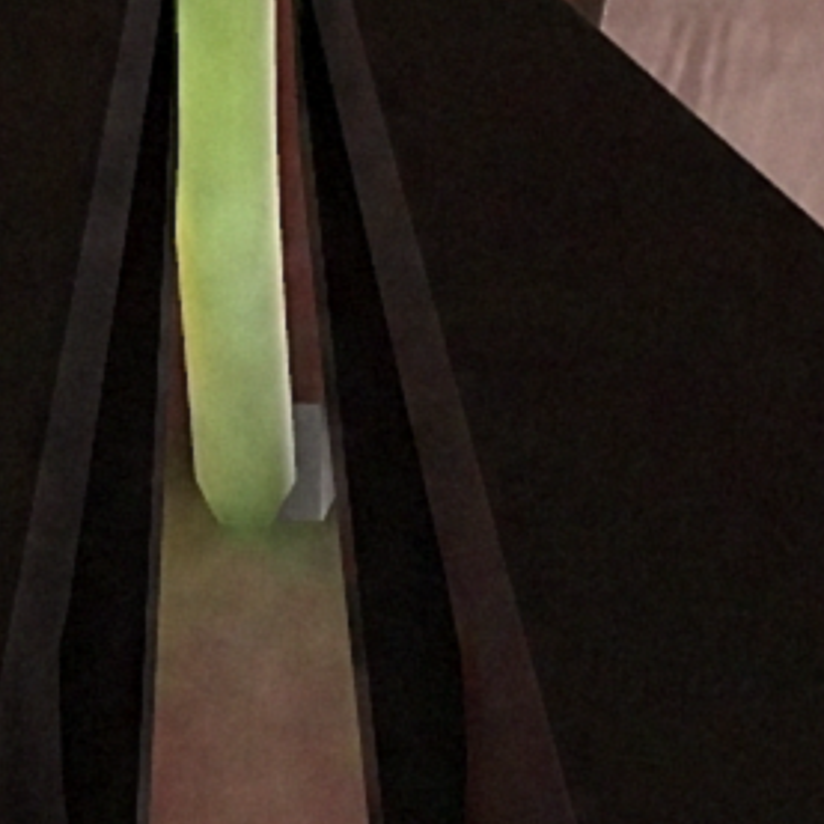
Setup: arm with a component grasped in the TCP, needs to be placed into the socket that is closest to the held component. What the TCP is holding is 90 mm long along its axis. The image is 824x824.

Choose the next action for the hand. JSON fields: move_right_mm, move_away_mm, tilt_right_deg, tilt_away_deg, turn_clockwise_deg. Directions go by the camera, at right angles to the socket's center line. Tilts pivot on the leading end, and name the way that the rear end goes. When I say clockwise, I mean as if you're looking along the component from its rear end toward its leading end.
{"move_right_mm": 3.3, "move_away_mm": 1.6, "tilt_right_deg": 0, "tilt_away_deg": 1, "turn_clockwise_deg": 0}
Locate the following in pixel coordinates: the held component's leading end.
[245, 480]
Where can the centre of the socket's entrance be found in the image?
[285, 460]
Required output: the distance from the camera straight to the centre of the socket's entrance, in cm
17.3 cm
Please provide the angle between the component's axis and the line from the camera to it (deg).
28 deg
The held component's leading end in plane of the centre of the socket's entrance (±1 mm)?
Yes
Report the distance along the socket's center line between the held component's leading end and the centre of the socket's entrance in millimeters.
0 mm
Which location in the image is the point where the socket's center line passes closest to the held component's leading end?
[285, 458]
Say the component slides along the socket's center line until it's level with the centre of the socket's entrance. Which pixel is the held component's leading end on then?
[245, 481]
